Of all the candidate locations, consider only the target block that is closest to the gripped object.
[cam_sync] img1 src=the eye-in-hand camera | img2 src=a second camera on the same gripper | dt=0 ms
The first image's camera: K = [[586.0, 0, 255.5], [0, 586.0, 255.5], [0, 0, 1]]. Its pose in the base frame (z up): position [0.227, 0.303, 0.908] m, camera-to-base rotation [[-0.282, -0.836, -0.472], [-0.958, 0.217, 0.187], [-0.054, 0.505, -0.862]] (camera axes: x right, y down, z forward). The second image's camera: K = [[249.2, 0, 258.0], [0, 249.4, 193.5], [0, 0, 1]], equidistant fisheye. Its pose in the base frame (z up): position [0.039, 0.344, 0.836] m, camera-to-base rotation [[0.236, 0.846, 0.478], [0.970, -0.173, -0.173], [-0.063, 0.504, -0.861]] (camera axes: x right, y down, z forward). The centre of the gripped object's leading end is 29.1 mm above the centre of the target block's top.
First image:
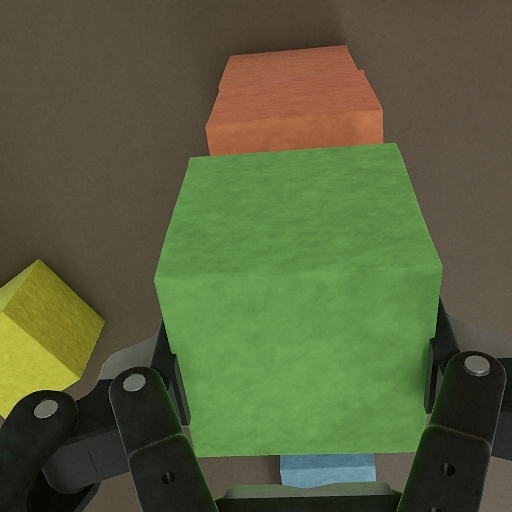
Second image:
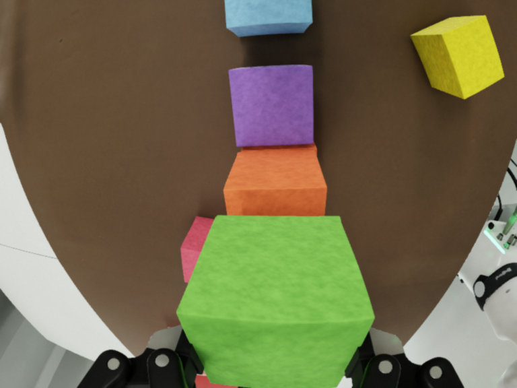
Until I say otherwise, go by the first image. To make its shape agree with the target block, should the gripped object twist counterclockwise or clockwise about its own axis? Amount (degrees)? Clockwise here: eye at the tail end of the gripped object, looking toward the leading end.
counterclockwise, 1 deg
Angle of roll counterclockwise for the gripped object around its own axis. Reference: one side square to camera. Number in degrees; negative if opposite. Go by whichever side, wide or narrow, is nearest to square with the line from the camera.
1
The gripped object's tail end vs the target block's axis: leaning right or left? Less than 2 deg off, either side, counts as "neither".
neither
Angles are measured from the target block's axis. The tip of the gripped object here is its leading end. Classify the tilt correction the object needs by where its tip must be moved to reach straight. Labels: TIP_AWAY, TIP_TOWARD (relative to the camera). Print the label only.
TIP_AWAY
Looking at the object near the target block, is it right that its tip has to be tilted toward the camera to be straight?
No
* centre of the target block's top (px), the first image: (299, 198)
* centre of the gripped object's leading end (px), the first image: (296, 235)
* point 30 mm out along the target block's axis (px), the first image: (300, 237)
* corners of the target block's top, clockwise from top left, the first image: (203, 124), (384, 107), (384, 264), (227, 275)
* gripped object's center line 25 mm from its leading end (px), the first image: (298, 282)
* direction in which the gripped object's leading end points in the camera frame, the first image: [0.03, -0.58, 0.82]
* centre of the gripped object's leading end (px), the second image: (277, 262)
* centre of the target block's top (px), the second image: (276, 230)
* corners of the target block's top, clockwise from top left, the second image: (222, 189), (328, 186), (319, 262), (234, 263)
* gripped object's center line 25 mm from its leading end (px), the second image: (276, 296)
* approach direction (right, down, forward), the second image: [0.06, -0.50, 0.86]
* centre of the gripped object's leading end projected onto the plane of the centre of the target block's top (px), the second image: (278, 230)
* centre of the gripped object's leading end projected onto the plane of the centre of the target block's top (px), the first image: (296, 198)
